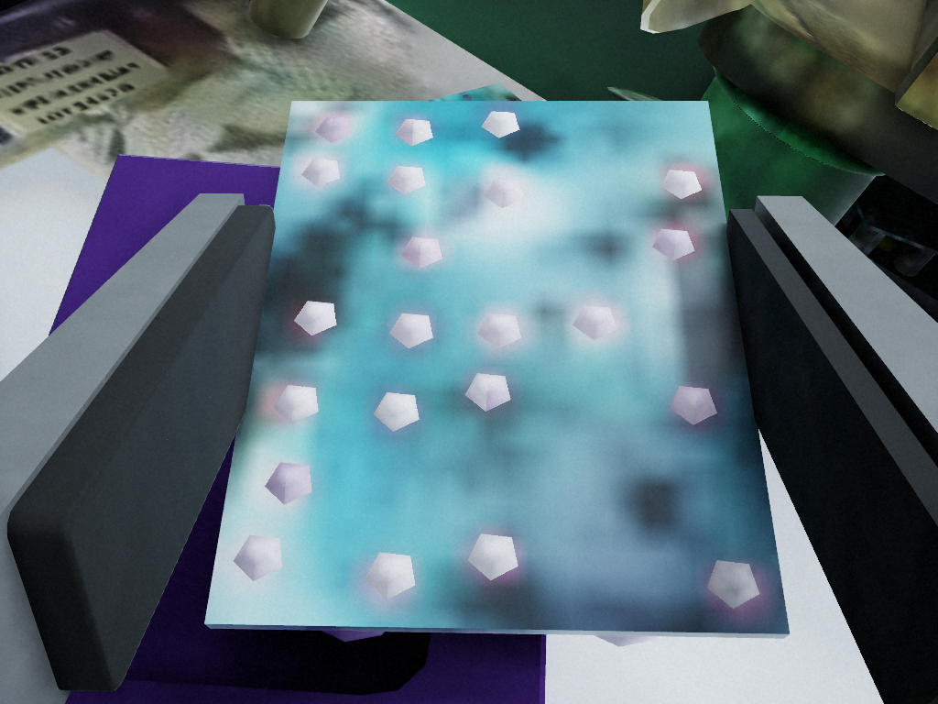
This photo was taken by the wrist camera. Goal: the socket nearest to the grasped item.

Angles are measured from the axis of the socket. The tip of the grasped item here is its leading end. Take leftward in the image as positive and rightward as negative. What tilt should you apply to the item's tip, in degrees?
4°
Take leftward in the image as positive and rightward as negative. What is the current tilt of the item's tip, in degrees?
-4°
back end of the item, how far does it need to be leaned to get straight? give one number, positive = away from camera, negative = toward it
+2°
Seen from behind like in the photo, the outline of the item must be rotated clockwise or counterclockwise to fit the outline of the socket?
clockwise
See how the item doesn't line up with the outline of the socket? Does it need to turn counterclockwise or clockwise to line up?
clockwise
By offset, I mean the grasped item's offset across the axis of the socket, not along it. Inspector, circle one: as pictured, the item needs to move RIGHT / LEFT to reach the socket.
Left
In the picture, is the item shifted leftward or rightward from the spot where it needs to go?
It's shifted rightward.
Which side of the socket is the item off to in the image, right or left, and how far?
Right, 23 mm
